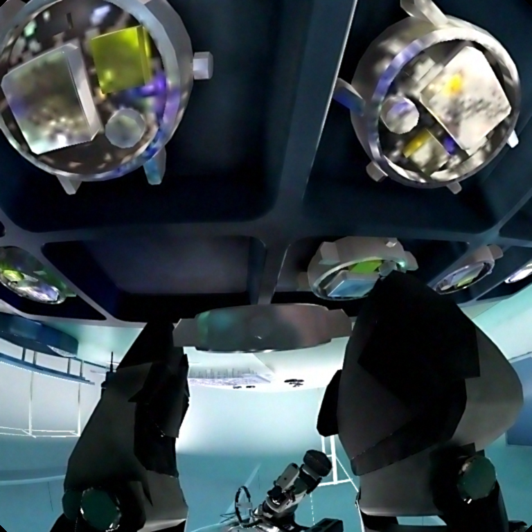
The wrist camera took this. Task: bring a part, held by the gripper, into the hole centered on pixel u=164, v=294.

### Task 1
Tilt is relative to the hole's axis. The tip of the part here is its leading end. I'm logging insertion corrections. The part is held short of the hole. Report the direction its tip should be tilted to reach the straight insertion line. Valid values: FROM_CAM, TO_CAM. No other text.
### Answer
FROM_CAM
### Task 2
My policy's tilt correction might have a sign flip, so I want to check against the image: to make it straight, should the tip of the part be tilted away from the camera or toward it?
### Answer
The tip should be tilted away from the camera.
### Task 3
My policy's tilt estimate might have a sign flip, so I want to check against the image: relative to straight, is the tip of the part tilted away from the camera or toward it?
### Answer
The tip is tilted toward the camera.
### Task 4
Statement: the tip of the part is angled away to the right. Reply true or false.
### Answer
false
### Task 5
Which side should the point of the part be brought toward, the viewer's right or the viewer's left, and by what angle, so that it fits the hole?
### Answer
The viewer's right, 3°
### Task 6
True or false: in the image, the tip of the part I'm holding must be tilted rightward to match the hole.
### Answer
True
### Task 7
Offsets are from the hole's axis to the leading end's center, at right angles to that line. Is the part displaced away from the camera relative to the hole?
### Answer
No
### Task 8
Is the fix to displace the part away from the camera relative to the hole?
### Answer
Yes
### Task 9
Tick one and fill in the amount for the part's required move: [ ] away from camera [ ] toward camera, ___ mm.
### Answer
Away from camera, 13.5 mm
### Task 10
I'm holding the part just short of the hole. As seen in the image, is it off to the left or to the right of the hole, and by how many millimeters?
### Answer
To the right, 29.1 mm
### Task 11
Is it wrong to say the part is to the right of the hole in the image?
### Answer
No
